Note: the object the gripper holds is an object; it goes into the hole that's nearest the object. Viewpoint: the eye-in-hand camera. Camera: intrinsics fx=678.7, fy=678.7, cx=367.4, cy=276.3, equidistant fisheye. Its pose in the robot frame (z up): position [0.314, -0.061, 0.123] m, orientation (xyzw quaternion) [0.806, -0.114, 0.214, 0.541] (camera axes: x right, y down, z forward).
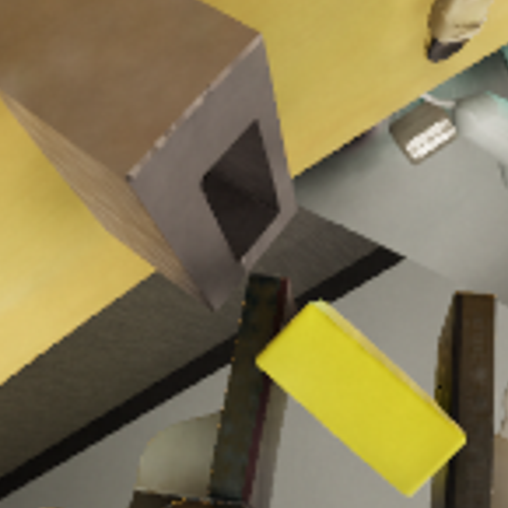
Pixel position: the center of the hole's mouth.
(245, 198)
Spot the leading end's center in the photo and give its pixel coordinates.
(293, 324)
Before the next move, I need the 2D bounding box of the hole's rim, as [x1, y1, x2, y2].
[198, 115, 281, 265]
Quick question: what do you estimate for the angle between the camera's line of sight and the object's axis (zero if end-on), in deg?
85.2°
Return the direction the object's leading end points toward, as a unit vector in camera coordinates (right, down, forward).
[-0.73, -0.68, 0.05]
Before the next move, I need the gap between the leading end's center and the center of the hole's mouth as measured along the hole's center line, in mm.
21.1 mm
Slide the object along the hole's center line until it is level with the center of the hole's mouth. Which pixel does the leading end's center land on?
(191, 252)
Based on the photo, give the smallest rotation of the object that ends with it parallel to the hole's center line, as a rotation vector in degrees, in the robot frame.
[-9, 6, 5]
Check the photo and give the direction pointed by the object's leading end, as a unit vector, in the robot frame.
[-0.36, 0.18, -0.92]
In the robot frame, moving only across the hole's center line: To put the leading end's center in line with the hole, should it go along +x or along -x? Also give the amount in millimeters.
+x, 12.3 mm
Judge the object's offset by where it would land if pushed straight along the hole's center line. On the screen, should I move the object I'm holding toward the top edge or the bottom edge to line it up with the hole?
top
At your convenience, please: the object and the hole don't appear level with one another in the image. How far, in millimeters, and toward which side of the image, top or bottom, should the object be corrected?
Toward the top, 12.6 mm
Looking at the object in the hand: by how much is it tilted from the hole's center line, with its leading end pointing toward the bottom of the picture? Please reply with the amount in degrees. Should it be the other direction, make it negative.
-8.6
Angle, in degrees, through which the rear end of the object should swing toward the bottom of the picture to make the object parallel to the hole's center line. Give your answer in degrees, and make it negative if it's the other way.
-8.6
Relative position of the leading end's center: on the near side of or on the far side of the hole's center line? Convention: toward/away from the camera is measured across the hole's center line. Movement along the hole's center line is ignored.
Near side
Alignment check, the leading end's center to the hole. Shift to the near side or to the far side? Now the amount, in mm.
Far side, 6.0 mm
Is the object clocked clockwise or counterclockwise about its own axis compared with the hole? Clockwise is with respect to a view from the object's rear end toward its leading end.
Counterclockwise
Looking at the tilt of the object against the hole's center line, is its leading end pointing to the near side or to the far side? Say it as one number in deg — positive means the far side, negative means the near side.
-8.4
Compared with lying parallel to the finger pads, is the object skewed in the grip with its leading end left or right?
Left
